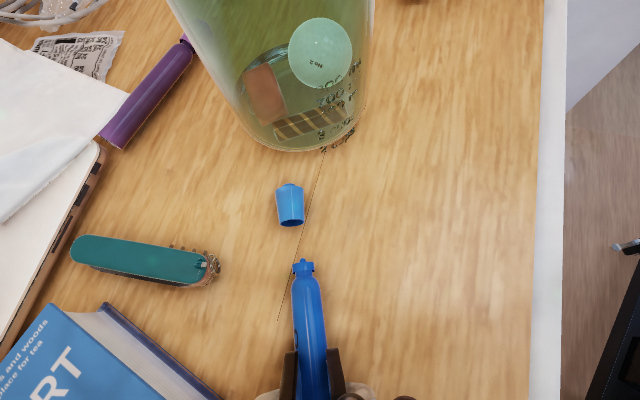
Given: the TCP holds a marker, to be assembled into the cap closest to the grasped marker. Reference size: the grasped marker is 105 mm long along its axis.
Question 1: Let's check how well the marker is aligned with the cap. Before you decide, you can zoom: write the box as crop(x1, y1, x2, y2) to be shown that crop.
crop(240, 190, 410, 360)
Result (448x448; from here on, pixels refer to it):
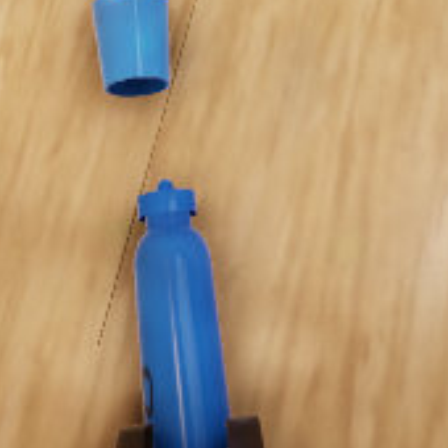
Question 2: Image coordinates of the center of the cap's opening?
(137, 87)
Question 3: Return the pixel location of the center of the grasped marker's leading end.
(164, 179)
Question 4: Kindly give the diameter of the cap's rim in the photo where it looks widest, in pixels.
61 px
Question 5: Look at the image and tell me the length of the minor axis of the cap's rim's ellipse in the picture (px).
18 px
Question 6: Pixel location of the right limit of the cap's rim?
(167, 84)
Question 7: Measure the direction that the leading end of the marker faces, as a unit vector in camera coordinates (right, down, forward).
[-0.12, -0.93, 0.36]
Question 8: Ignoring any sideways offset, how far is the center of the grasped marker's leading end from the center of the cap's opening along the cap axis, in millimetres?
21.9 mm
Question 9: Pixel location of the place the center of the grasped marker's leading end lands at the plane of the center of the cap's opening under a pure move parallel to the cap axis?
(155, 85)
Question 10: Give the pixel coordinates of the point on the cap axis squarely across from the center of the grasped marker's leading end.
(145, 181)
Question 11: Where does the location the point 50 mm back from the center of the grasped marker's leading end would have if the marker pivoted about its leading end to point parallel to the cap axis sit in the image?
(187, 424)
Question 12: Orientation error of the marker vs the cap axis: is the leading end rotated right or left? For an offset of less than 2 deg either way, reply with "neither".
neither
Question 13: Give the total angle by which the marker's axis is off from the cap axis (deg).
0 deg
